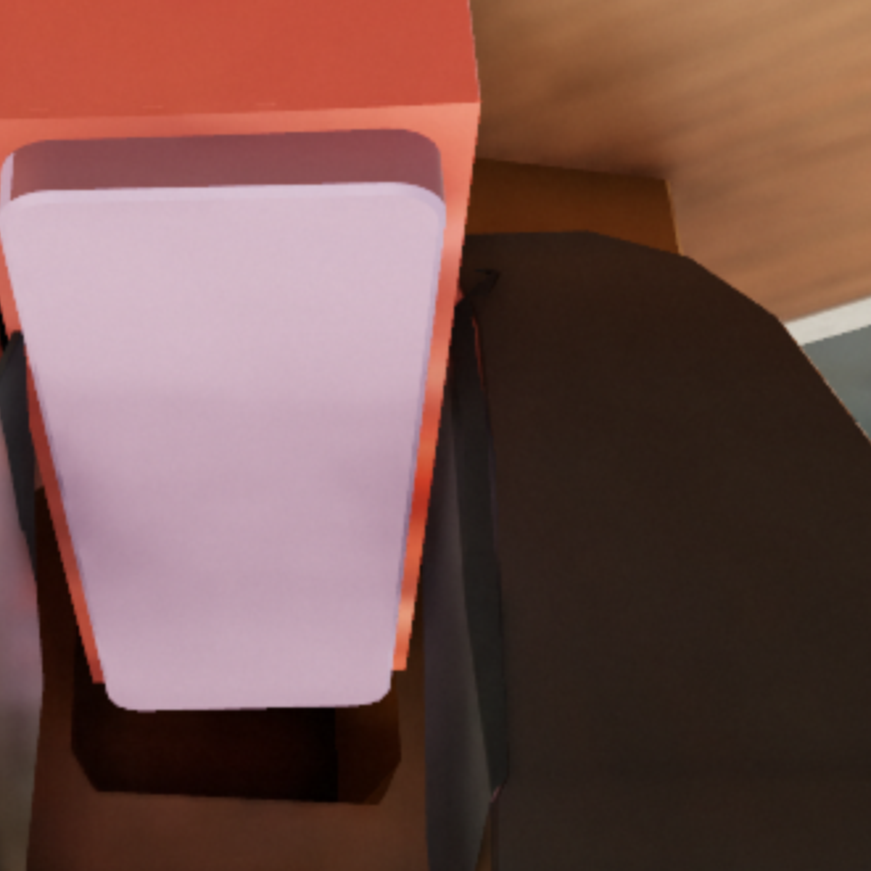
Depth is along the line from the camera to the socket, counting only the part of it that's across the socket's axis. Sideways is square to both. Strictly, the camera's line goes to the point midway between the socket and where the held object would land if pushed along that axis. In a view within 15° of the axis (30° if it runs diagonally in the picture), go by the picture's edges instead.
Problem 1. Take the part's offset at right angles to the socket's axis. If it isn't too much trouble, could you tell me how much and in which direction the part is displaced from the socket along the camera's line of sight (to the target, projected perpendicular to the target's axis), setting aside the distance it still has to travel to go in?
1.9 mm away from the camera

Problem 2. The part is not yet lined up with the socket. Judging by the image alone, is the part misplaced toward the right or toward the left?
Toward the left

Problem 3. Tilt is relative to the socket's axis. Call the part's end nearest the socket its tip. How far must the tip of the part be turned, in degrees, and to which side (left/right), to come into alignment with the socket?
11 degrees, left

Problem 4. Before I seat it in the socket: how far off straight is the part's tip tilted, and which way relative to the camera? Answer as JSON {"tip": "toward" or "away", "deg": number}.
{"tip": "away", "deg": 7}

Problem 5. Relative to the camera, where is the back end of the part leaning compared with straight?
Toward the camera

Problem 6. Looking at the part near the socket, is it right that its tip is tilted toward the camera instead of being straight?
No
